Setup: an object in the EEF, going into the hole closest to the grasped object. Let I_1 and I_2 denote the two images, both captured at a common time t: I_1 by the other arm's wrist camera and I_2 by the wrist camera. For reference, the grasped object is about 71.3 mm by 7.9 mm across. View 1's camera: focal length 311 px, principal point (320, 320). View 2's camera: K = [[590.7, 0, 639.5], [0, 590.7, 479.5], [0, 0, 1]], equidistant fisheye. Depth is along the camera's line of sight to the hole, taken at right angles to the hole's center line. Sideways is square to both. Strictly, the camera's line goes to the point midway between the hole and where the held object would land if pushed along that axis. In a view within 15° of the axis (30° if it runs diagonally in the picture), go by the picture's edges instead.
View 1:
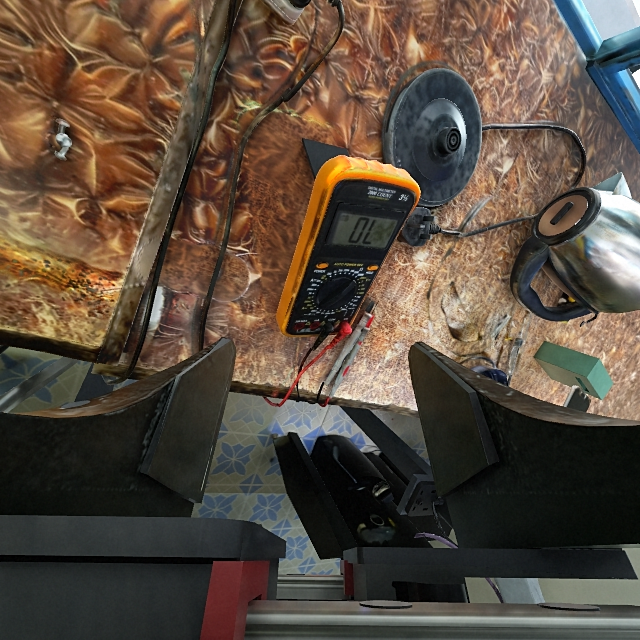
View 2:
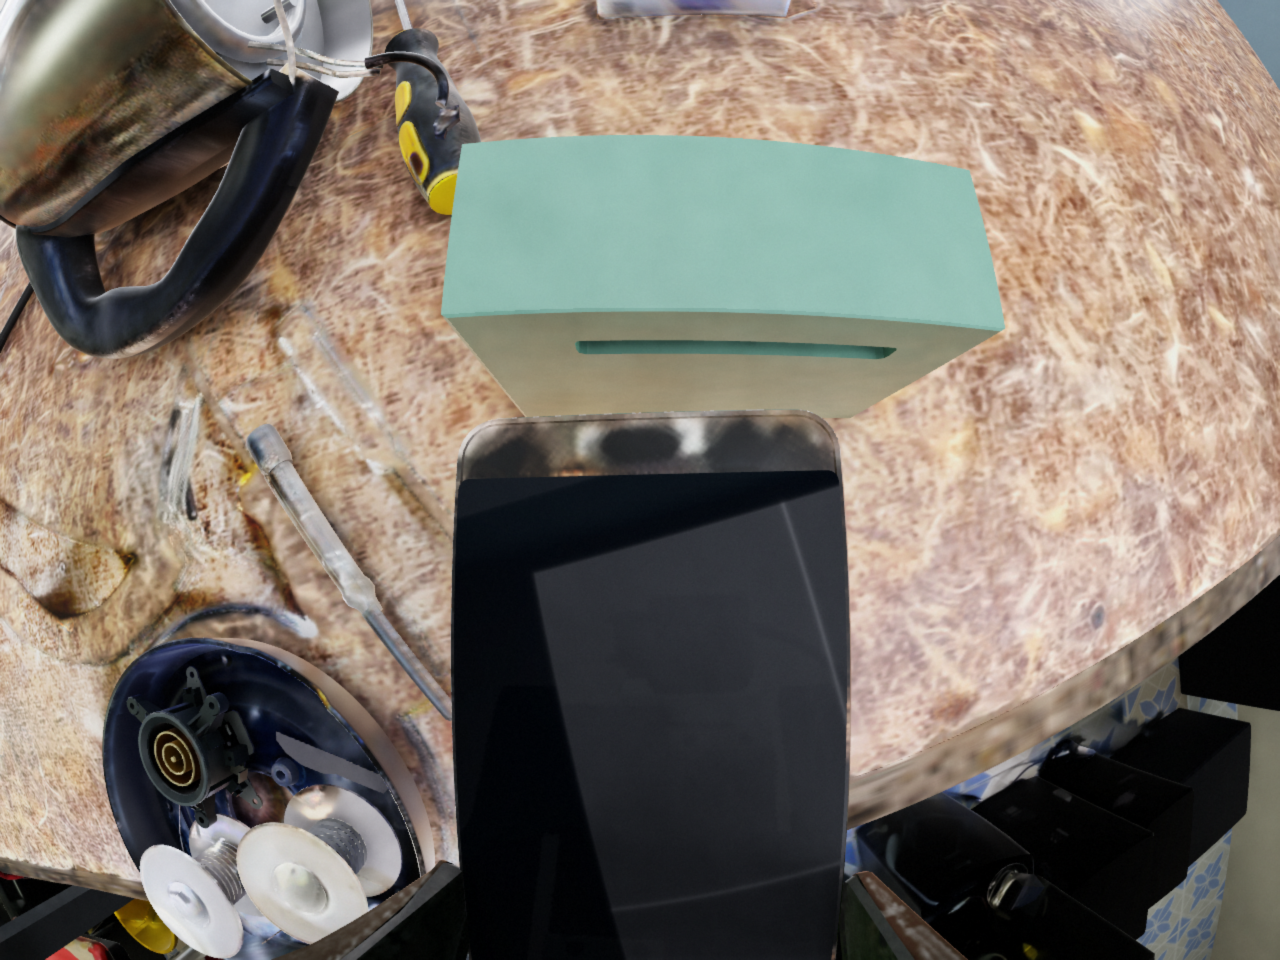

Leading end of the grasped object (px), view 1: (582, 392)
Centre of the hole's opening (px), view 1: (582, 384)
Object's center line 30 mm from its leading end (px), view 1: (575, 406)
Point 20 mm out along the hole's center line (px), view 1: (576, 393)
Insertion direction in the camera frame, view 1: [0.57, -0.82, 0.01]
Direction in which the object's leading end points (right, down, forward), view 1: [0.52, -0.85, 0.11]
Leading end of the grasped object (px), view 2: (645, 416)
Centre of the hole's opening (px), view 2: (741, 348)
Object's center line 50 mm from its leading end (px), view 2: (647, 691)
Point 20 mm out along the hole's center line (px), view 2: (745, 437)
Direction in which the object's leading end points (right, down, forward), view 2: [-0.01, -0.98, 0.21]
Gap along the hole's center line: 18.7 mm
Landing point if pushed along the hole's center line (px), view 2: (644, 323)
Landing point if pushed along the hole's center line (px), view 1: (588, 384)

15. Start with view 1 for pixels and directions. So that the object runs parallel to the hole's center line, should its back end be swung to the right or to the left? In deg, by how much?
Left, 6 degrees

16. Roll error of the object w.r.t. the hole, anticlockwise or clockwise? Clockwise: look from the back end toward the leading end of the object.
Anticlockwise

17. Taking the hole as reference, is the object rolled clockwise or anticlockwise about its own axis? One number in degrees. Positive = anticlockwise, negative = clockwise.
6

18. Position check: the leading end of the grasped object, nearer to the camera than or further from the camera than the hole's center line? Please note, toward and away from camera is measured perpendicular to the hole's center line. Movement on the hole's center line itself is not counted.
Nearer

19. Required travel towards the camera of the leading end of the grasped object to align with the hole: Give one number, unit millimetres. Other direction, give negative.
-25.5

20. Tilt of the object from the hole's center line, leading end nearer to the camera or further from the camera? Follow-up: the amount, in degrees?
Further, 3 degrees

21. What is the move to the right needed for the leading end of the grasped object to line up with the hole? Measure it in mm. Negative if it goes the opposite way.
-6.5
